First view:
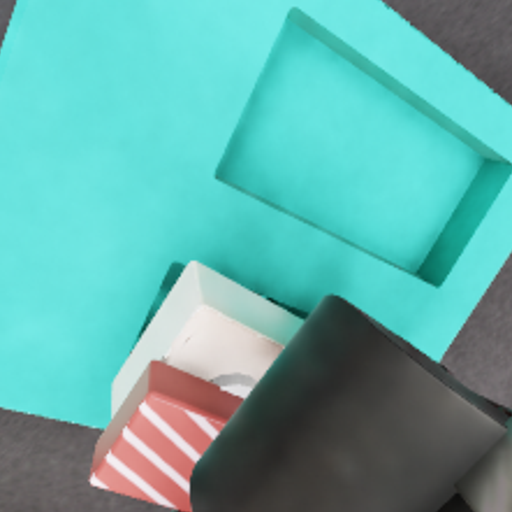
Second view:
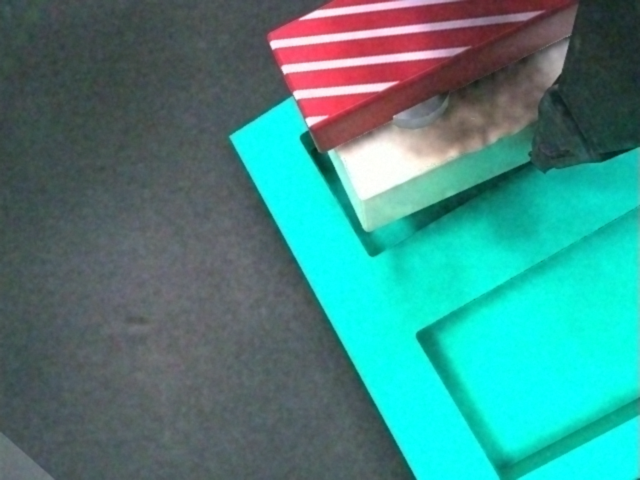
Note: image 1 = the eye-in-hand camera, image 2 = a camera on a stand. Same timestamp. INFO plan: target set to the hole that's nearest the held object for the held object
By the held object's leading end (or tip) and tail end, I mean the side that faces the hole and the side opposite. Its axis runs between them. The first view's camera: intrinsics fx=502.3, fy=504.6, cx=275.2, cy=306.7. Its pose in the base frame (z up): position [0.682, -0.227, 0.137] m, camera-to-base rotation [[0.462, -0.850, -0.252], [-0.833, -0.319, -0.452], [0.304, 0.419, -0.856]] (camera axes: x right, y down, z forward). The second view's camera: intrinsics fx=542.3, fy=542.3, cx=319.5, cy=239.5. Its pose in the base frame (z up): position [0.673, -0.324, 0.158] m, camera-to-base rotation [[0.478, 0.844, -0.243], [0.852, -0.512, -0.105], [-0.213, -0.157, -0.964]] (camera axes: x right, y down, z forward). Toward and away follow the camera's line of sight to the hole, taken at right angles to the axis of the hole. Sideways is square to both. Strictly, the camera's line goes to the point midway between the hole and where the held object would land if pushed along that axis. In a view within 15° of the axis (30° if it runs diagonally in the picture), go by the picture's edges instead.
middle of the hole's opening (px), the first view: (268, 369)
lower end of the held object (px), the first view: (278, 381)
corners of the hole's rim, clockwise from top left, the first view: (172, 259), (401, 349), (338, 449), (110, 393)
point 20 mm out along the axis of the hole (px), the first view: (292, 413)
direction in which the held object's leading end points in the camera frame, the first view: [-0.19, -0.48, 0.86]
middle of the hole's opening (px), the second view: (459, 118)
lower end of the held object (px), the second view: (480, 103)
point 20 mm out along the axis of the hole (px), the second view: (462, 83)
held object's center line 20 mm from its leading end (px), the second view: (488, 49)
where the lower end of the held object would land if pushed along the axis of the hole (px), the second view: (476, 123)
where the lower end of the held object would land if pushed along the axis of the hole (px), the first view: (264, 356)

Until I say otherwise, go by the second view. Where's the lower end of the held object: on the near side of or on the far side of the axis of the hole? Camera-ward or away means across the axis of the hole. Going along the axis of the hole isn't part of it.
near side

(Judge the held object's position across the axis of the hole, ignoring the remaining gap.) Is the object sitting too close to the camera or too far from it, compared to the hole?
Too close

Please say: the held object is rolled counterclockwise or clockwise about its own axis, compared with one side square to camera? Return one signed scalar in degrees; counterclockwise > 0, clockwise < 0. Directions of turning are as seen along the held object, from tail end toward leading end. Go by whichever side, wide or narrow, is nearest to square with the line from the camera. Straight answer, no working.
34.2

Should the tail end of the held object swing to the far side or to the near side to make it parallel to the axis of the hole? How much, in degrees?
7.4° to the near side

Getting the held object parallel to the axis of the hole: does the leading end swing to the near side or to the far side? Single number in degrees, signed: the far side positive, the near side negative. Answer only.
7.4

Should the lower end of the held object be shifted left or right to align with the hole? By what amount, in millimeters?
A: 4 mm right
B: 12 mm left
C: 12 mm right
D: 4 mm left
D

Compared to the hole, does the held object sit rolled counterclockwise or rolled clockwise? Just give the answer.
clockwise
